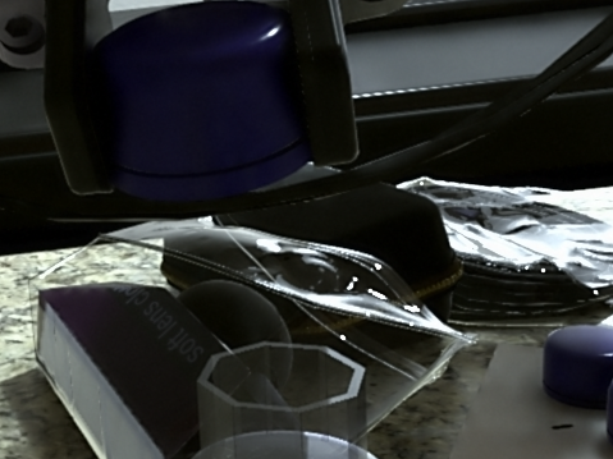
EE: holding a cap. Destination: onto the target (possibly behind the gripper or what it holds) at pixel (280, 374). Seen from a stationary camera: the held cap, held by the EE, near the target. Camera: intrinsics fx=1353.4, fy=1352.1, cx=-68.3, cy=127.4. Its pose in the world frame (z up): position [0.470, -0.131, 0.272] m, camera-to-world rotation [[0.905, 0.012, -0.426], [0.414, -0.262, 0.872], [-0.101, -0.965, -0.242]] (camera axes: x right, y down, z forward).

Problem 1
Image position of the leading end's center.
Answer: [211, 155]
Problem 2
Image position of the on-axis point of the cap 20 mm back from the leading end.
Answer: [188, 27]
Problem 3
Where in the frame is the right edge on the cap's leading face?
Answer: [319, 140]
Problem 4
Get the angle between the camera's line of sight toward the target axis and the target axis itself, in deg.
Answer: 65 degrees
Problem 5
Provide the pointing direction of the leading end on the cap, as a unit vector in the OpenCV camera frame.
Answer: [0.23, 0.92, 0.33]
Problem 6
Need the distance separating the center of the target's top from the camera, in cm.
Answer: 22.0 cm
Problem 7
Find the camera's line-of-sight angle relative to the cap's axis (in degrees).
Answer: 67 degrees
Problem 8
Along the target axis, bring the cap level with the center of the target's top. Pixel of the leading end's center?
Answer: [223, 385]
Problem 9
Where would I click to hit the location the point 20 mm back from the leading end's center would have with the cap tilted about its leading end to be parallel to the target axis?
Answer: [204, 21]
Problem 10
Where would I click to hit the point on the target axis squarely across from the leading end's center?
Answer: [271, 145]
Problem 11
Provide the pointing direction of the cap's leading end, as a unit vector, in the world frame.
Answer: [0.08, 0.14, -0.99]
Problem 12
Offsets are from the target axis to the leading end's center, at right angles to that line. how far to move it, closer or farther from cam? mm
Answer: farther, 4 mm
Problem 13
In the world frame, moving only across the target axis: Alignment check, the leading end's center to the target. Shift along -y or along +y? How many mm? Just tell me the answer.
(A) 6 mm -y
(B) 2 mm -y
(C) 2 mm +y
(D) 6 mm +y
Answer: D
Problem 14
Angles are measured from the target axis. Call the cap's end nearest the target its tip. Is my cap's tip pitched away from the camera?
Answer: Yes.
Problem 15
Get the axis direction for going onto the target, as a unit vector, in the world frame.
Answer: [0.00, 0.00, -1.00]
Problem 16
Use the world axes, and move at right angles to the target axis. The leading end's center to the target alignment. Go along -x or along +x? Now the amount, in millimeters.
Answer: +x, 8 mm
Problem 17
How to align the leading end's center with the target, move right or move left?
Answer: Right
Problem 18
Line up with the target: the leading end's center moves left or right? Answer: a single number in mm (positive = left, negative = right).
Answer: -9
